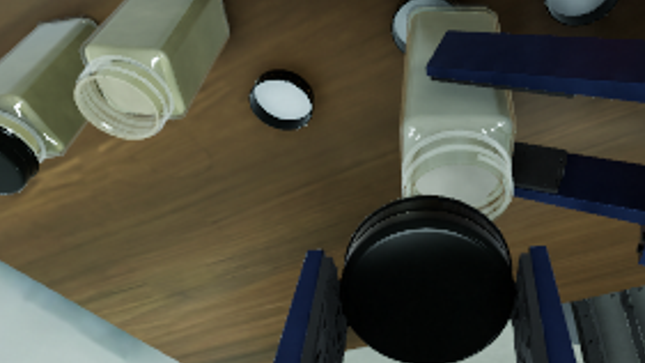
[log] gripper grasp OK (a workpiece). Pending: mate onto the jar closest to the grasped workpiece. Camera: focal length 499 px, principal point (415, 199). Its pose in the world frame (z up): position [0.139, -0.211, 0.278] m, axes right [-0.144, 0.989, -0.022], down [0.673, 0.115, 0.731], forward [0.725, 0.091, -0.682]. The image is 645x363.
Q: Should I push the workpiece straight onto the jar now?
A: Not yet. Tilt the workpiece's tail end 22.5° away from the camera, pivoting on its leading end. Shift the workpiece 9.1 mm right and 20.5 mm away from the camera. Then guide it straight on.
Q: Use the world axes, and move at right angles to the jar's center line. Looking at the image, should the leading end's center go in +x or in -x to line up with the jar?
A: +x
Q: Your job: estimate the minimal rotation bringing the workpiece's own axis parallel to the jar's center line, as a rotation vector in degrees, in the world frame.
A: [-4, 22, 0]
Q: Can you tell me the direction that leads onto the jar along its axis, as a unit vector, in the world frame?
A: [0.00, 0.00, -1.00]
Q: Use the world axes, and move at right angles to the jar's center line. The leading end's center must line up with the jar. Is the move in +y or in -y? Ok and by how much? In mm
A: +y, 13.0 mm
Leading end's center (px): (427, 270)
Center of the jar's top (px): (457, 200)
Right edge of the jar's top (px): (512, 198)
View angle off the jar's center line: 47.1°
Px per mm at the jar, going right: 3.0
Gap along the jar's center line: 42.6 mm
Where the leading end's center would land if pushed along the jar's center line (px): (428, 155)
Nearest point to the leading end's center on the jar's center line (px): (463, 312)
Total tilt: 22.5°
